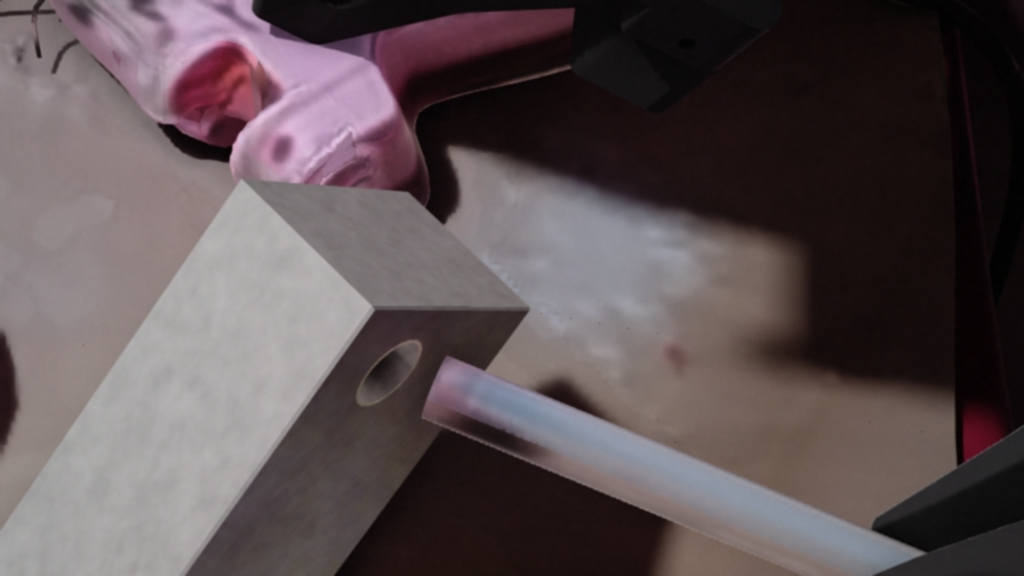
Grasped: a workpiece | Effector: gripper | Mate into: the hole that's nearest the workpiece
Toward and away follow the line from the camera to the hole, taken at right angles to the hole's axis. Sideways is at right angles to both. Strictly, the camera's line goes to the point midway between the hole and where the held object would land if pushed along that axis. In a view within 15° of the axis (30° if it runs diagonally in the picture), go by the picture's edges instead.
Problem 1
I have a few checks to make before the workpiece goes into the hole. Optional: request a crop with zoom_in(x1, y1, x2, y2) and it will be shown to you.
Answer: zoom_in(280, 126, 730, 576)
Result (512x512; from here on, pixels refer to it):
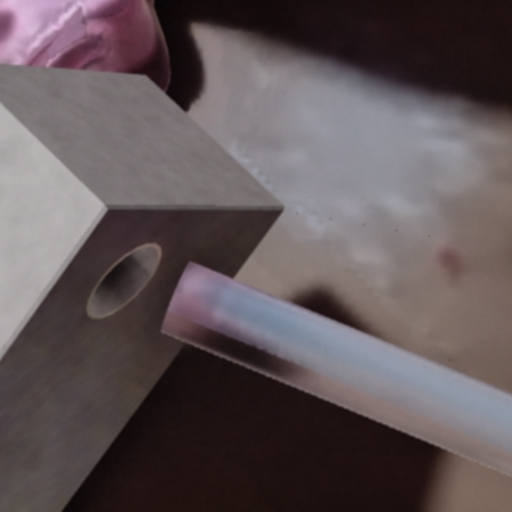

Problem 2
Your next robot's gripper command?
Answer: Swing the workpiece's back end 22 degrees toward the bottom of the picture and 16 degrees toward the viewer, pivoting on its leading end. Shift the workpiece 3 mm toward the bottom of the picture and 4 mm toward the viewer. Then push it straight in.
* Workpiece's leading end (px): x=175, y=296
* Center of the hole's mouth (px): x=124, y=281
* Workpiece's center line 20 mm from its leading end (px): x=318, y=355
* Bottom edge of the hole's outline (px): x=92, y=313
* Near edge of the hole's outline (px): x=111, y=269
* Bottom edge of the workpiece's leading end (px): x=161, y=332
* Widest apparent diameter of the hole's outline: 91 px
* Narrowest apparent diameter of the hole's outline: 34 px
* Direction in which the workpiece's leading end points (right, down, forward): [-0.92, -0.38, 0.07]
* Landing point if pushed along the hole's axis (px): x=150, y=271
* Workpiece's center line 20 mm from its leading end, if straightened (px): x=280, y=399
